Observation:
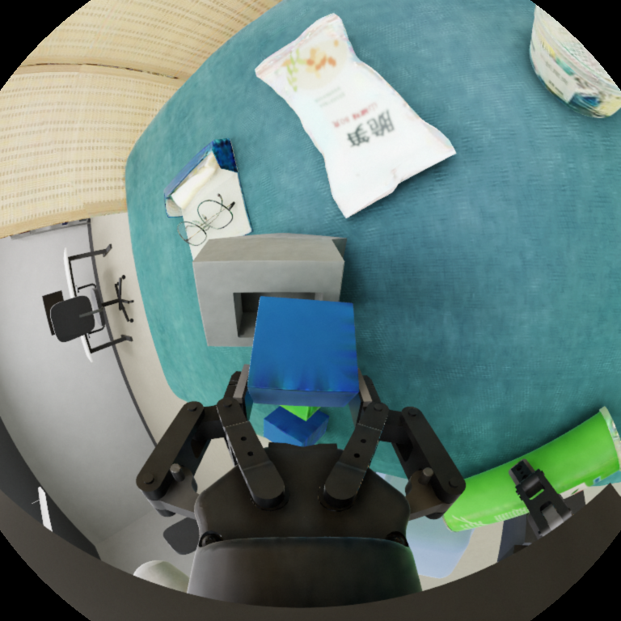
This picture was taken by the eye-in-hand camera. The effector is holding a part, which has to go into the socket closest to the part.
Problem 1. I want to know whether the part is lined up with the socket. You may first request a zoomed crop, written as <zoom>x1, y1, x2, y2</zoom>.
<zoom>190, 240, 450, 500</zoom>
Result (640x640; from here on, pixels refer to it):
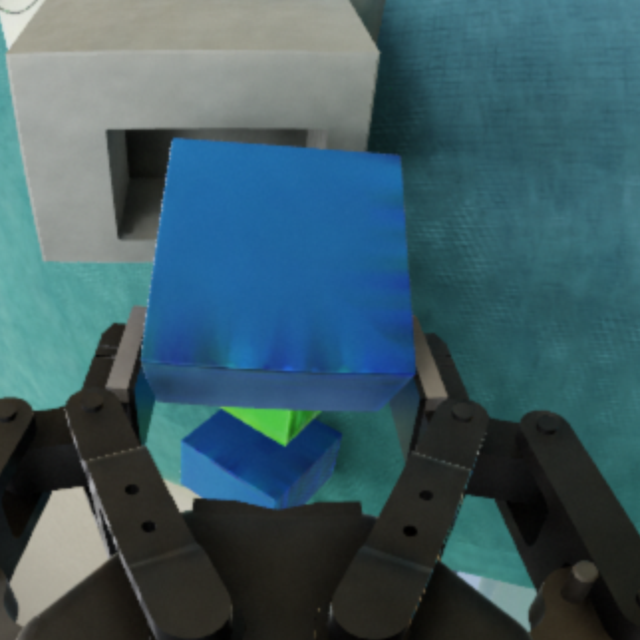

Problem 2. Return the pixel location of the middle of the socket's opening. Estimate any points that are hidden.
[217, 187]

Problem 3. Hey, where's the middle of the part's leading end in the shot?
[281, 183]

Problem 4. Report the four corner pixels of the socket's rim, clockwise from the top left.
[105, 129], [328, 128], [317, 237], [118, 240]

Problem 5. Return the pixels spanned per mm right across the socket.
3.1

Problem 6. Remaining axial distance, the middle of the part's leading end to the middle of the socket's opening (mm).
14 mm

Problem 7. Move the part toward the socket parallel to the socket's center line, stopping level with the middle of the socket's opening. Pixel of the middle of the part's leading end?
[277, 158]

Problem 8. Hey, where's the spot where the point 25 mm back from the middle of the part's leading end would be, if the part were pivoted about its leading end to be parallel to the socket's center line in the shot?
[290, 237]

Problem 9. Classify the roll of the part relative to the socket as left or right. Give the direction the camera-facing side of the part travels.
Right

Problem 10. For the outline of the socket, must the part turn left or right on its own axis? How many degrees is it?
2° left

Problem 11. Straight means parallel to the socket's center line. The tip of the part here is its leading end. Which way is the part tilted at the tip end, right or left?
Right

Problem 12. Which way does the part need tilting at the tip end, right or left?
Left

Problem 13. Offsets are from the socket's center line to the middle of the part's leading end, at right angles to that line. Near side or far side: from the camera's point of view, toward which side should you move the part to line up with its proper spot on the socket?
Far side

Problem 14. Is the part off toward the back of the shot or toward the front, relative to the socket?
Toward the front

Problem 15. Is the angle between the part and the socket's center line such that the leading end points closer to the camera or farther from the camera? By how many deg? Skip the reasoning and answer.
22° closer

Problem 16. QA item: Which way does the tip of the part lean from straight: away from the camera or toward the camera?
The tip leans 22° toward the camera.

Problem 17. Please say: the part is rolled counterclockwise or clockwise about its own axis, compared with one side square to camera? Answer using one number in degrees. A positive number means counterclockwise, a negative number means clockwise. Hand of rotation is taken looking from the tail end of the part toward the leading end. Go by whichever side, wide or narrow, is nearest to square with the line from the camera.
-5
